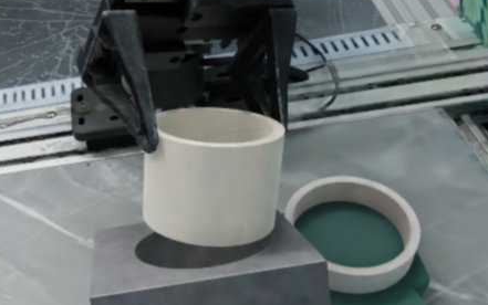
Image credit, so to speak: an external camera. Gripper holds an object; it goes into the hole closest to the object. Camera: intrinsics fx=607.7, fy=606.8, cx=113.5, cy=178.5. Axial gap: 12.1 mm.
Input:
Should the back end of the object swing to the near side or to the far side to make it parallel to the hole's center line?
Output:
Far side
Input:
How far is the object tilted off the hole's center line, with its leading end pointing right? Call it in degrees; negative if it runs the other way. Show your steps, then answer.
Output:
Leading end at (207, 216)
50 mm back along its center line: (213, 139)
If it were straight, that would be at (197, 137)
The difference has a component of 15.6 px right
At about 1.71 px/mm, that's 15.6 / 1.71 = 9.1 mm
Its back end leans asin(9.1 / 50) = 10° that way, so its leading end points left
So: -10
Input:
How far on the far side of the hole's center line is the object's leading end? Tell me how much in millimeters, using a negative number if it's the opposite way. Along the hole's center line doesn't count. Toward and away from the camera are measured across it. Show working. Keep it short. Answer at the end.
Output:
Leading end at (207, 216), hole at (202, 241)
Gap along the axis ≈ 12.1 mm
Pushed straight in, it lands at (210, 234)
Its miss has a component of 5.8 px to the far side
Scale that way ≈ 0.55 px/mm
Offset = 5.8 / 0.55 = 10.5 mm
So: 10.5
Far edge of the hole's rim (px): (199, 220)
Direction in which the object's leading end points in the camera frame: [-0.01, 0.93, 0.37]
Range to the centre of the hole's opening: 37.4 cm
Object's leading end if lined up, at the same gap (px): (199, 222)
